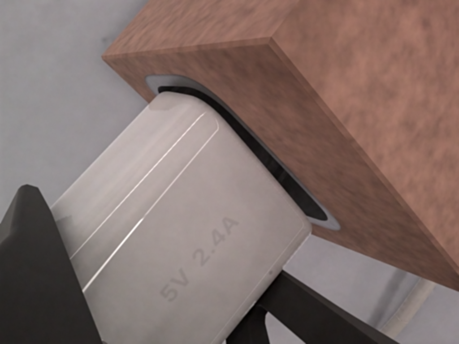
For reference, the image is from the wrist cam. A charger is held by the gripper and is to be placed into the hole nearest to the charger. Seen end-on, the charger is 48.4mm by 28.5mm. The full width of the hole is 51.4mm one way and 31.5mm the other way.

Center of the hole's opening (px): (243, 156)
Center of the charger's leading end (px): (240, 160)
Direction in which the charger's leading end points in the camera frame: [0.65, -0.74, 0.20]
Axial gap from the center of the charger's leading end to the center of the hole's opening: 2 mm
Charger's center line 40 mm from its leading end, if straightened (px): (138, 296)
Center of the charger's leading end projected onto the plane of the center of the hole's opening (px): (245, 154)
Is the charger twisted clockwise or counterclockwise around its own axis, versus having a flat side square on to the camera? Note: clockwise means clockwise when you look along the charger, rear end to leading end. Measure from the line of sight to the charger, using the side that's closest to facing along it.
Clockwise
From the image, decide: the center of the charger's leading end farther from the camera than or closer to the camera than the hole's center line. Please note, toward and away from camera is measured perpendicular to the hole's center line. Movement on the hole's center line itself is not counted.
Closer
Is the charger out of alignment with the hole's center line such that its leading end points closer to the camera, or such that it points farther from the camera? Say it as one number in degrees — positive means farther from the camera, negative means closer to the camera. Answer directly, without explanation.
-1
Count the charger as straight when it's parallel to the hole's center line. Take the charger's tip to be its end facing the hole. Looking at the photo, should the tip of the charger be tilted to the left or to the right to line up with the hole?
To the left.
